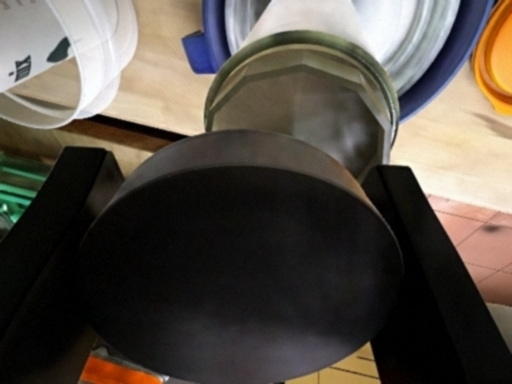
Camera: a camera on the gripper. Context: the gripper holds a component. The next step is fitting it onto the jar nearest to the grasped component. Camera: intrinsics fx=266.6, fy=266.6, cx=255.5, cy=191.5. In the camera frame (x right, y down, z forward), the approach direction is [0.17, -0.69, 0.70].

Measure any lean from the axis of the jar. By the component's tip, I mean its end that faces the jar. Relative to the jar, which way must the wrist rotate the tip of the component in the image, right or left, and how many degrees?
Right, 10 degrees

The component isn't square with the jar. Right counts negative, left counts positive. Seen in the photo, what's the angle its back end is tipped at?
-10°

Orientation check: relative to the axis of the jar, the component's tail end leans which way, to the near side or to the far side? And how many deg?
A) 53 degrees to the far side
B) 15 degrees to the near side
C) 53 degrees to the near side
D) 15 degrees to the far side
B

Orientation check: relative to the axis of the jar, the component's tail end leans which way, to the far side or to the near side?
near side

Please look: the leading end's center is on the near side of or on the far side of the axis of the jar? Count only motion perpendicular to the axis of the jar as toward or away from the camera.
far side

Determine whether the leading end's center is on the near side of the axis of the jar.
no
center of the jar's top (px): (291, 161)
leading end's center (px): (243, 253)
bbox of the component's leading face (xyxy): [108, 128, 372, 330]
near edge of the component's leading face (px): (252, 128)
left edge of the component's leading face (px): (110, 244)
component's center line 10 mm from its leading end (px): (242, 296)
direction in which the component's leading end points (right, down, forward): [-0.04, -0.51, 0.86]
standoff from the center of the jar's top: 23.2 mm
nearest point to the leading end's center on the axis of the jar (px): (281, 241)
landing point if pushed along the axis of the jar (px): (261, 176)
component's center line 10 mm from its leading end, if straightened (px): (231, 304)
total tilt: 18 degrees
